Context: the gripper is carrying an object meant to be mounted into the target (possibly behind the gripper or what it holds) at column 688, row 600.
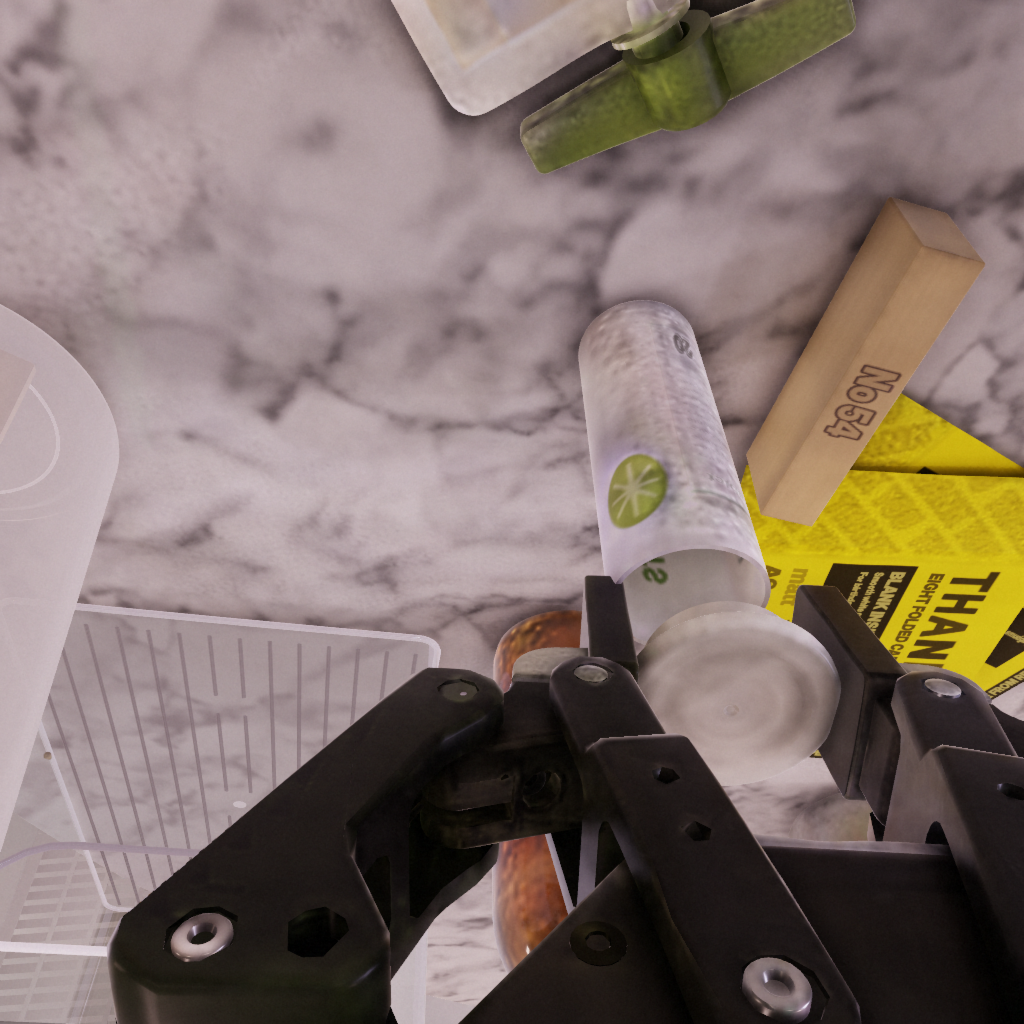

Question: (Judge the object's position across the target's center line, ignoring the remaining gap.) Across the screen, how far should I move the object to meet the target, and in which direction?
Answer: 2.9 mm to the left
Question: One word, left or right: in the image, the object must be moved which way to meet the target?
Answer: left
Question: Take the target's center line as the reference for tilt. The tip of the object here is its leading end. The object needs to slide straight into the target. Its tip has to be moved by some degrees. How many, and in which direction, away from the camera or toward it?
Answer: 15 degrees, toward the camera.
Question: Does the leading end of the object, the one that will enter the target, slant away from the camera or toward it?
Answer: away
